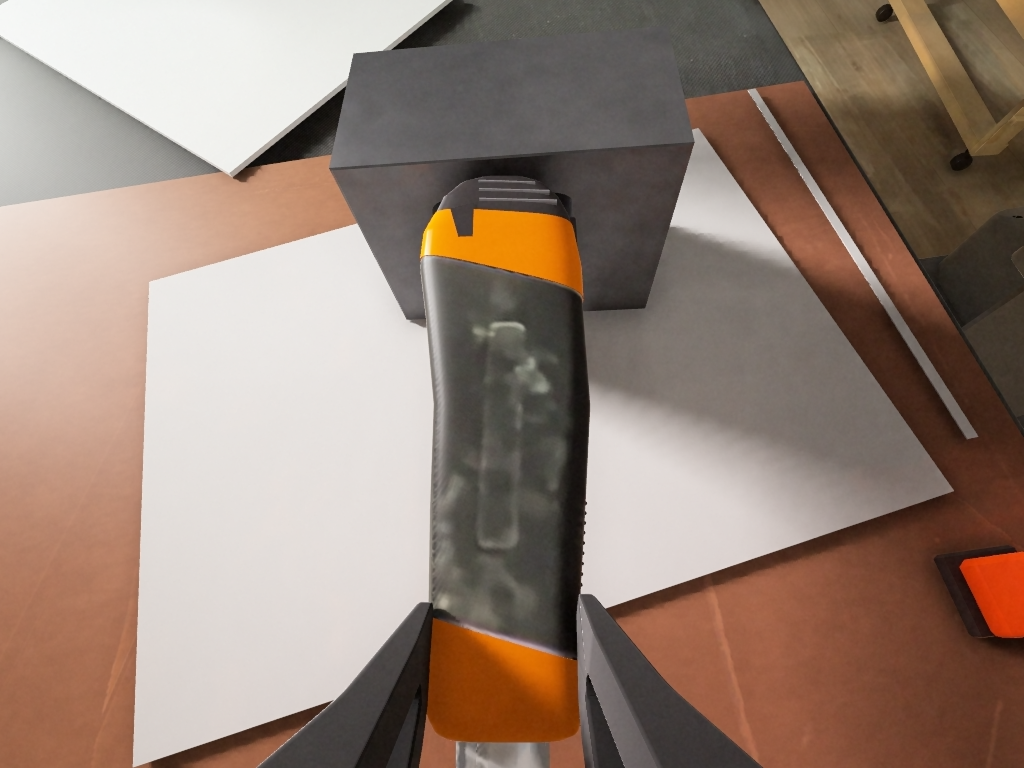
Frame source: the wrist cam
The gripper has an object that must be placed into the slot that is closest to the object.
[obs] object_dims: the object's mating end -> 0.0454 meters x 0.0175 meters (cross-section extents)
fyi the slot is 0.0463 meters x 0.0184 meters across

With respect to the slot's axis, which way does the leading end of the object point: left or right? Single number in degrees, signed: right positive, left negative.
0.5
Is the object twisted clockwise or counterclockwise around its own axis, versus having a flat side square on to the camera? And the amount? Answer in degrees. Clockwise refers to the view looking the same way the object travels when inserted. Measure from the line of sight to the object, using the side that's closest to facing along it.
counterclockwise, 2.1 degrees
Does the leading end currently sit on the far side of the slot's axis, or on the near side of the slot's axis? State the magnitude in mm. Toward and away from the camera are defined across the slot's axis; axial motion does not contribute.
near side, 12.9 mm
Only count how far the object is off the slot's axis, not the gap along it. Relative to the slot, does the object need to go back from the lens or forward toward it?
Back from the lens, 12.9 mm.
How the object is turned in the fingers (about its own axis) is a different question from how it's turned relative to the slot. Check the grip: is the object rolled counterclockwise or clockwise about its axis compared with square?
counterclockwise
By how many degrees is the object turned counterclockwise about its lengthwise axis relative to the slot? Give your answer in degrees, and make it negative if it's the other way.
-4.1
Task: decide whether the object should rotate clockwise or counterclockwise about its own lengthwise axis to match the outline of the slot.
counterclockwise
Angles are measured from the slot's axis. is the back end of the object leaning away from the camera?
yes
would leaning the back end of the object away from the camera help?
no
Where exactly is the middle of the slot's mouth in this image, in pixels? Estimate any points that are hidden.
[503, 215]
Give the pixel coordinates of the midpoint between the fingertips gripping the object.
[505, 620]
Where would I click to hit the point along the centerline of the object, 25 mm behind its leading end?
[502, 259]
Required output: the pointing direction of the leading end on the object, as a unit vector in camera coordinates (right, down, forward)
[0.01, -0.94, 0.34]
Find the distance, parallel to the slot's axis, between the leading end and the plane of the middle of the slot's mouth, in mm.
2.0 mm
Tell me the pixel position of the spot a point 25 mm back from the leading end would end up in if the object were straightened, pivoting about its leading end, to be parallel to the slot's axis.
[502, 254]
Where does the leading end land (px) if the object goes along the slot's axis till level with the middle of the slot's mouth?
[503, 184]
